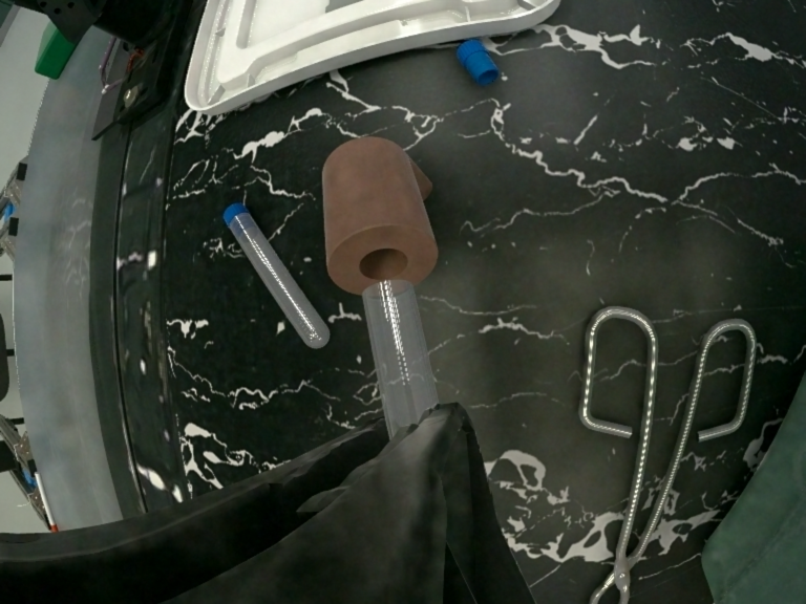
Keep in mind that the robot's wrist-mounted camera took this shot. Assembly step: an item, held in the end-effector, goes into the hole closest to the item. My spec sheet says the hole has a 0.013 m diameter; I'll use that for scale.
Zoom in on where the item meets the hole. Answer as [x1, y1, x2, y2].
[190, 160, 510, 480]
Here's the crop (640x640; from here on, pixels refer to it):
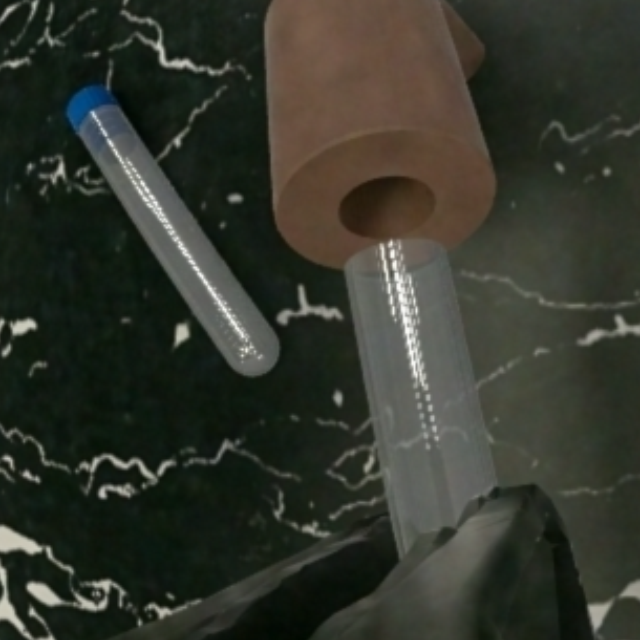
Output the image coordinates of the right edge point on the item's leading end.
(445, 250)
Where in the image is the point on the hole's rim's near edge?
(381, 177)
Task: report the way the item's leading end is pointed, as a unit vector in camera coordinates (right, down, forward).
[-0.20, -0.92, 0.33]
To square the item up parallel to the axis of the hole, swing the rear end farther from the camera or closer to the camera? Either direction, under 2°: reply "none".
closer
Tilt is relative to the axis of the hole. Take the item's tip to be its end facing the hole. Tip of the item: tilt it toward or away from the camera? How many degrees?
Away, 13°
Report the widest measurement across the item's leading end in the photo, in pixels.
103
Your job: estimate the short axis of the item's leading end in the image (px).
38
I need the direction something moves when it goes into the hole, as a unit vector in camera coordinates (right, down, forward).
[-0.17, -0.83, 0.53]
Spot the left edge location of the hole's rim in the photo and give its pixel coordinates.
(338, 217)
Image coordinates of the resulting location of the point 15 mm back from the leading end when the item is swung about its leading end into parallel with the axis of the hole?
(416, 374)
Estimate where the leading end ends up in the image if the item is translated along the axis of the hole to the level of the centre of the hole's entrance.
(381, 187)
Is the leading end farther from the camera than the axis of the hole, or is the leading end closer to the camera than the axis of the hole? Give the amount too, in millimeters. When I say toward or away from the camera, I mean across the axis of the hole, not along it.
4 mm closer
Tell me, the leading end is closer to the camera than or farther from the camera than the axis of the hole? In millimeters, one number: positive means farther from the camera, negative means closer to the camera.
-4
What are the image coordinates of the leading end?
(395, 260)
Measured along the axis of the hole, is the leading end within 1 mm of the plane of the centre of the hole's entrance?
no
